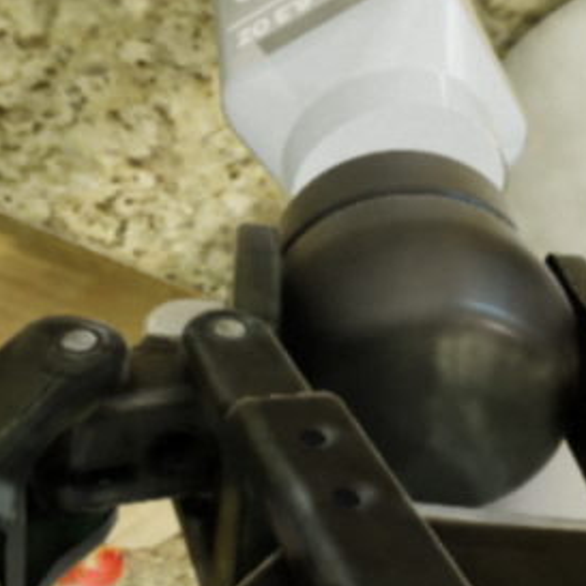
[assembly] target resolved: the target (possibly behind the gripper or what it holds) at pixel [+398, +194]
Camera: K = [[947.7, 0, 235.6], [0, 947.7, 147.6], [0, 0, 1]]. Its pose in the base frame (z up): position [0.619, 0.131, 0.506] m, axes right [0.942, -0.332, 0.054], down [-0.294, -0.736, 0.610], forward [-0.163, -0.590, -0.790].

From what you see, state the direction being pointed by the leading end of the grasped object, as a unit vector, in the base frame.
[0.04, -0.17, -0.99]
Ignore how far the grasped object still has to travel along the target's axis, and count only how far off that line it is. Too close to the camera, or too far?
Too far.
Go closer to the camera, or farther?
Closer.
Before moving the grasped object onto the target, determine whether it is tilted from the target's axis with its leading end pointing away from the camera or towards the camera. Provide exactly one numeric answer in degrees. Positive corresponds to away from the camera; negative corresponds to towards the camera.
9
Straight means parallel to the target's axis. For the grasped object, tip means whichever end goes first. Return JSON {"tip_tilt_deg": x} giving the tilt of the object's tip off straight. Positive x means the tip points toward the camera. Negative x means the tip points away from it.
{"tip_tilt_deg": -9}
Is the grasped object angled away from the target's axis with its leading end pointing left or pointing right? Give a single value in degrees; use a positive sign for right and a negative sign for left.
3
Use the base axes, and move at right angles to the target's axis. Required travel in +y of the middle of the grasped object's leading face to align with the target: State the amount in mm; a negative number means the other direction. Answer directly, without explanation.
5.1
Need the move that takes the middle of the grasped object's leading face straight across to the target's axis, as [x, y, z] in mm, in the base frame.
[4.2, 5.1, 0.0]
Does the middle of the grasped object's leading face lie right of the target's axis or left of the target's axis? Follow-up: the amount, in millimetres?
4.0 mm left
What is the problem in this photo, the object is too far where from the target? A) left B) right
A
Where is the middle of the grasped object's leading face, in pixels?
(394, 257)
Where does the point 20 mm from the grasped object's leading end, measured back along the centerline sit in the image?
(407, 327)
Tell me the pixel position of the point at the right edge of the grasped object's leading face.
(522, 228)
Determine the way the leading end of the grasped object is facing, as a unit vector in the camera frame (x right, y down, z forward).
[0.04, -0.49, 0.87]
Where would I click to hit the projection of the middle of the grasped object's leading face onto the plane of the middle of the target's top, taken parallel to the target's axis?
(384, 218)
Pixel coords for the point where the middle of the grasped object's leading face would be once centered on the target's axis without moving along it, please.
(410, 233)
